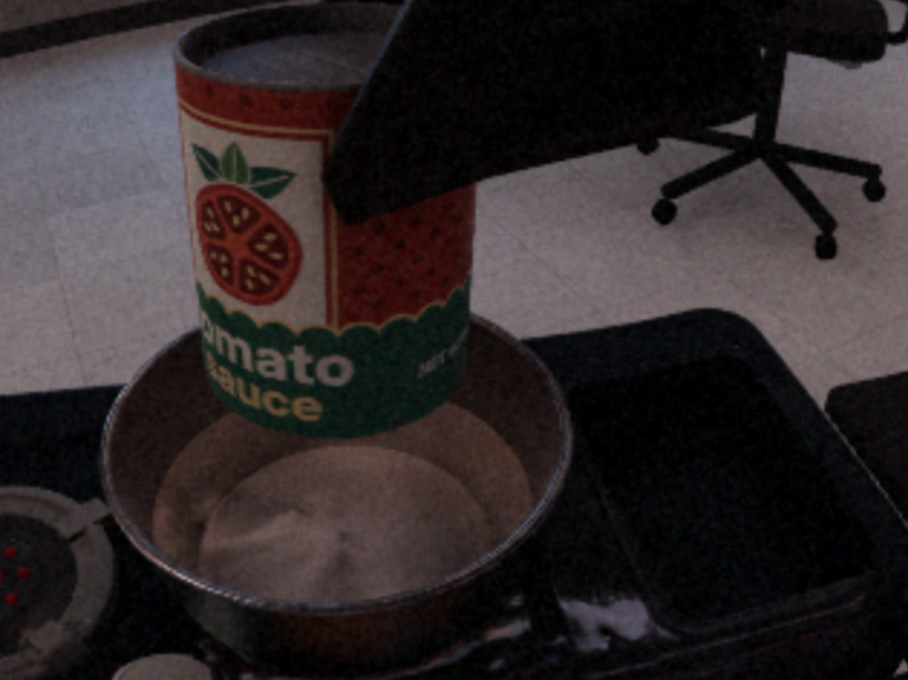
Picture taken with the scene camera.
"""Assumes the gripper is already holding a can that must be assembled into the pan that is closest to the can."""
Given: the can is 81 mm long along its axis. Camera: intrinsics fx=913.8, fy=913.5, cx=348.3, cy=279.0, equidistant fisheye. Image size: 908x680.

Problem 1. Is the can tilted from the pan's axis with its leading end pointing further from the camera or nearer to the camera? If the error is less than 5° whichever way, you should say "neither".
neither
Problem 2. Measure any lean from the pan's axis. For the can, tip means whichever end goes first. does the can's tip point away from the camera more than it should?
no
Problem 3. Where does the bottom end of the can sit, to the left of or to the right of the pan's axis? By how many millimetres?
right, 2 mm
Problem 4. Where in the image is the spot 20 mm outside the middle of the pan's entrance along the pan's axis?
(327, 357)
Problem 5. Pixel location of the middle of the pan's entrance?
(332, 420)
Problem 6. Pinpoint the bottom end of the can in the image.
(335, 356)
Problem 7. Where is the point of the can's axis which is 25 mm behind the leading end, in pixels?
(333, 270)
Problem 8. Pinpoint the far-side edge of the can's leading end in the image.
(329, 290)
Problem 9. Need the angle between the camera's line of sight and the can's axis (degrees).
55°
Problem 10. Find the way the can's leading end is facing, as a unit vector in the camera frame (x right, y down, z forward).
[0.01, 0.86, 0.51]
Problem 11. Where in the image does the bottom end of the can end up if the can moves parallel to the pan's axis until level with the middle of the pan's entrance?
(338, 394)
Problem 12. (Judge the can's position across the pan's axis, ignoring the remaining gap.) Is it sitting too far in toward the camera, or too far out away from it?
Too far out away from it
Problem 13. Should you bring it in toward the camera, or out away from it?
In toward the camera
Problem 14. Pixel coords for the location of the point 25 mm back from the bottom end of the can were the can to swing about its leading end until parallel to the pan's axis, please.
(328, 272)
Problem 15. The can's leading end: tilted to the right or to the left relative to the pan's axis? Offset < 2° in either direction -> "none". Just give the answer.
left
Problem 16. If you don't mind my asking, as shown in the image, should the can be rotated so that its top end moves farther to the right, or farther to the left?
Its top end should move 3° farther to the left.
